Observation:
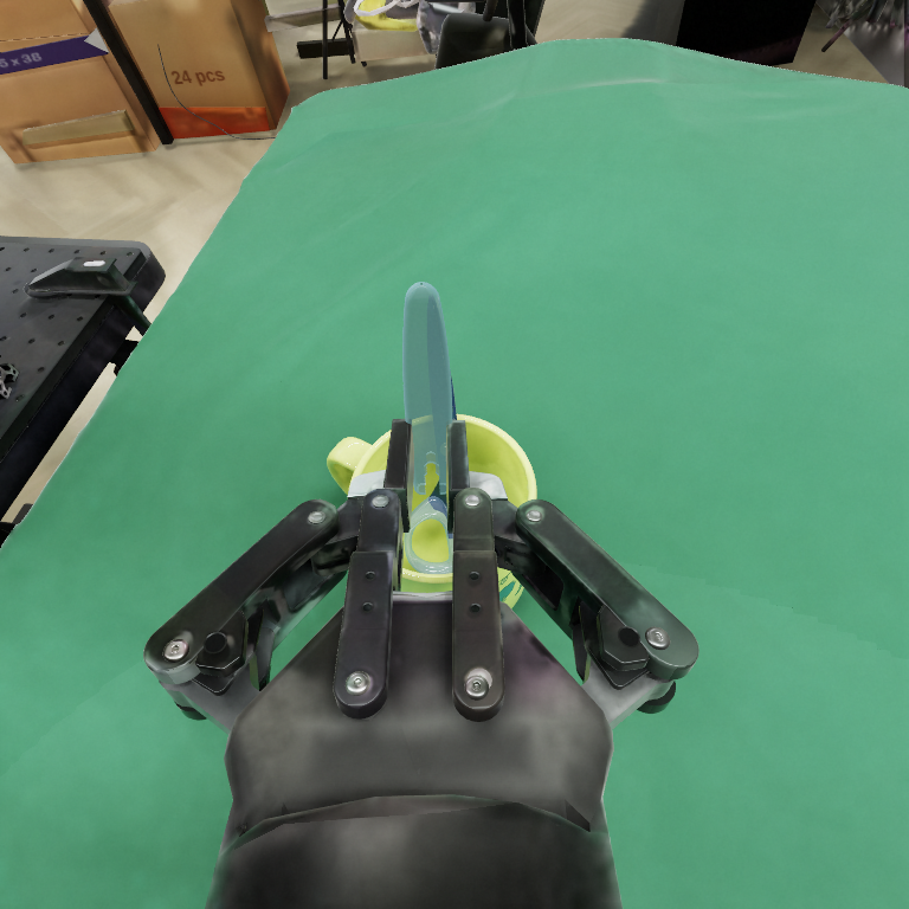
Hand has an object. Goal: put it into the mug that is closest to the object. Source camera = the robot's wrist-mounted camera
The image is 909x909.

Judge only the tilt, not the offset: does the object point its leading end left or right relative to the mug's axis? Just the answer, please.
Left

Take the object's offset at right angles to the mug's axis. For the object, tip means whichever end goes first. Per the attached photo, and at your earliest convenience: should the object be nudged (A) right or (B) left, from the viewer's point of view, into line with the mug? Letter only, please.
A
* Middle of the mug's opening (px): x=440, y=489
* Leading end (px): x=432, y=488
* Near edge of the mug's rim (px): x=461, y=571
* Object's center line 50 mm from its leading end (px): x=429, y=423
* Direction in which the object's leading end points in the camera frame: [-0.01, 0.53, 0.85]
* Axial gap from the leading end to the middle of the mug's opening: 0.0017 m
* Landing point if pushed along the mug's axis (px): x=433, y=490
